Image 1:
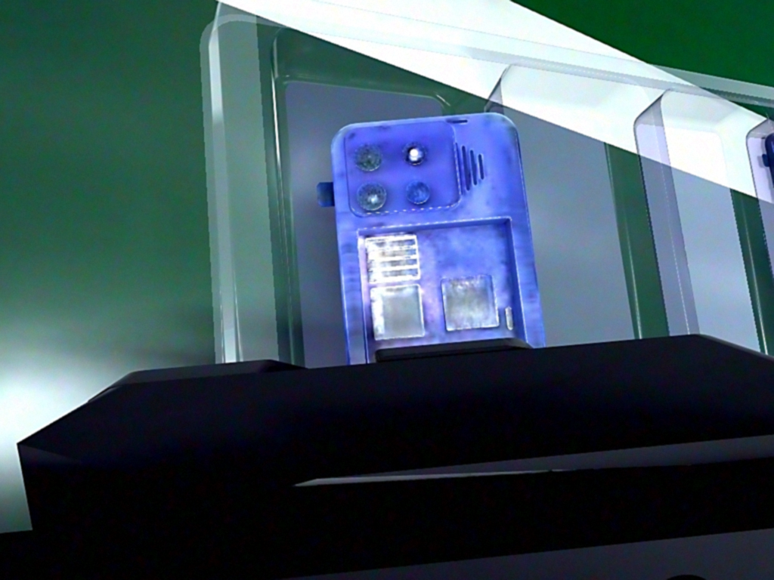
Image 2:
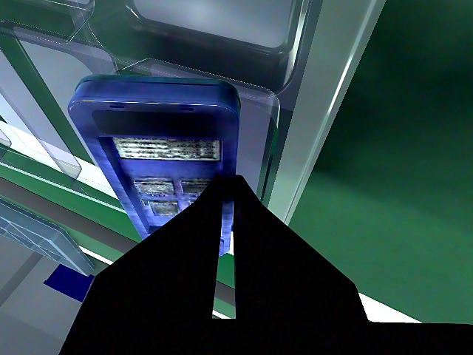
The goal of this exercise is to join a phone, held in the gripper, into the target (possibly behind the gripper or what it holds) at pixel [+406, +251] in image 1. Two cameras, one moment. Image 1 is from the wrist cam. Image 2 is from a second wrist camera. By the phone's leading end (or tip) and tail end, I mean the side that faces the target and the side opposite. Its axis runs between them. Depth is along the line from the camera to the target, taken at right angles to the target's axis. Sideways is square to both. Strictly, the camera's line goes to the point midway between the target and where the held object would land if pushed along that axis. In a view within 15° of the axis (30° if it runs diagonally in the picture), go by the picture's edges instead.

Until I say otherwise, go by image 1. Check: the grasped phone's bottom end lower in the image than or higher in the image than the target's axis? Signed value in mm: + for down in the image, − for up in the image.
+29.9
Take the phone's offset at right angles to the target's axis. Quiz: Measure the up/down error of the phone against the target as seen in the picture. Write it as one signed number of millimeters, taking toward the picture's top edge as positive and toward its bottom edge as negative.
-29.9 mm
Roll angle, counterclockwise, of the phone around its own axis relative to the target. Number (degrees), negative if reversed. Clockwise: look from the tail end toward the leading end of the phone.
-1
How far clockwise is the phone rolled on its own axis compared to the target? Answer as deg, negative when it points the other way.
+1
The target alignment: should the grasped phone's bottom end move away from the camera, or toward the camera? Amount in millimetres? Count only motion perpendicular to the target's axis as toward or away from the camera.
9.6 mm away
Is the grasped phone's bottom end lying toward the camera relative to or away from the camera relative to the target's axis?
Toward
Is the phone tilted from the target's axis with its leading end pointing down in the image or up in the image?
Down
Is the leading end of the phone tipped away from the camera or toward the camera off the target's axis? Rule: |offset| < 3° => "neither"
Away
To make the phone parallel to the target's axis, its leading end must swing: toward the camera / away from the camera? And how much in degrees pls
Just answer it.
21° toward
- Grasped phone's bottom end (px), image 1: (431, 342)
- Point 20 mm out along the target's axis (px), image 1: (432, 237)
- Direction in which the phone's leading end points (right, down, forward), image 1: [0.00, 0.13, 0.99]
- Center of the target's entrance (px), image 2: (199, 191)
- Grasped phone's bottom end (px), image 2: (185, 185)
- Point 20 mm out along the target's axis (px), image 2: (185, 217)
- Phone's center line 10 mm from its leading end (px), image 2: (183, 202)
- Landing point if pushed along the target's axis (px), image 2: (199, 162)
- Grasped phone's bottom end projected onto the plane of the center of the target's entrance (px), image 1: (408, 344)
